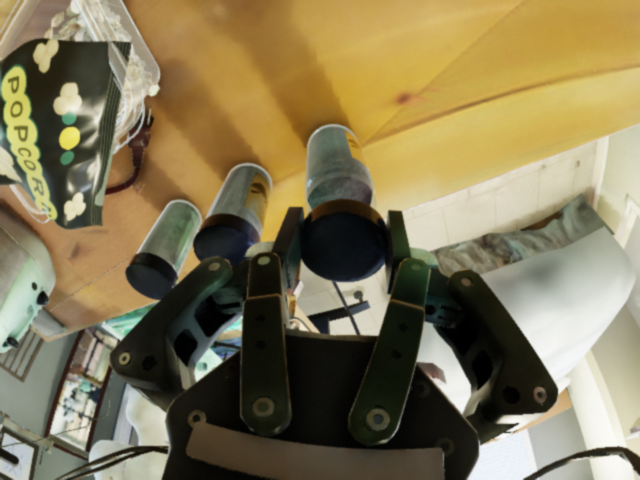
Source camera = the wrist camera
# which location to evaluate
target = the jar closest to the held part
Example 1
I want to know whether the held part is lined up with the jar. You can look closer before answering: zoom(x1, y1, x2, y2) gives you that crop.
zoom(270, 130, 430, 290)
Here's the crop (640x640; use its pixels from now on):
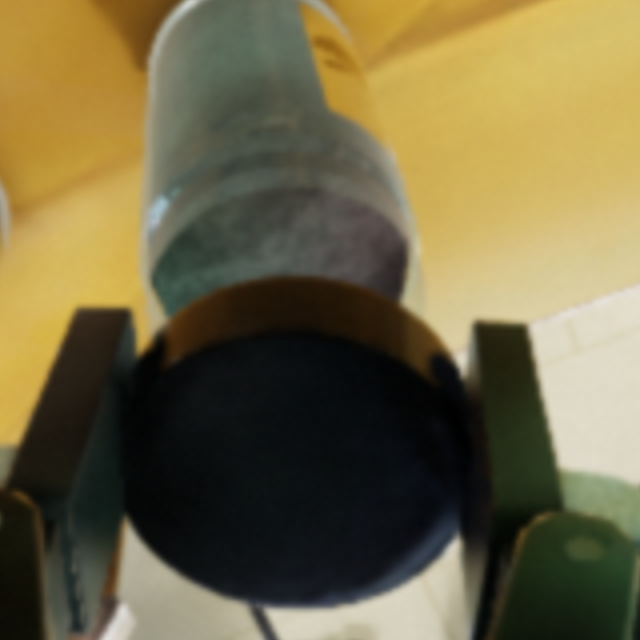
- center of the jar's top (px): (282, 278)
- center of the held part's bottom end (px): (297, 422)
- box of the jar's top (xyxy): [155, 166, 407, 379]
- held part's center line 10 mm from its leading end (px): (294, 472)
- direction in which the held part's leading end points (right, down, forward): [0.10, -0.63, 0.77]
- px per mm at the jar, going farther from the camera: 5.8
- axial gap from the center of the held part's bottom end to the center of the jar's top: 2.62 cm
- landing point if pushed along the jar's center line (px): (282, 308)
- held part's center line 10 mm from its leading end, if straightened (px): (304, 474)
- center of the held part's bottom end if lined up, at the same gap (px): (298, 390)
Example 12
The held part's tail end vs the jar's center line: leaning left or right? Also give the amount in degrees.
left, 7°
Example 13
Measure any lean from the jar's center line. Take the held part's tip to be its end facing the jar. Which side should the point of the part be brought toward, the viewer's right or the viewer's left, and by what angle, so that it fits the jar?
The viewer's left, 7°
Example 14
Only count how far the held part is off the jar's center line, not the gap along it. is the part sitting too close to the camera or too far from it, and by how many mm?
too far from the camera, 5.2 mm
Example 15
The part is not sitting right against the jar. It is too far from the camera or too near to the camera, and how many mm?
Too far from the camera, by 5.2 mm.
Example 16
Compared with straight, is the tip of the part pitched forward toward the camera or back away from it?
The tip is pitched back away from the camera.
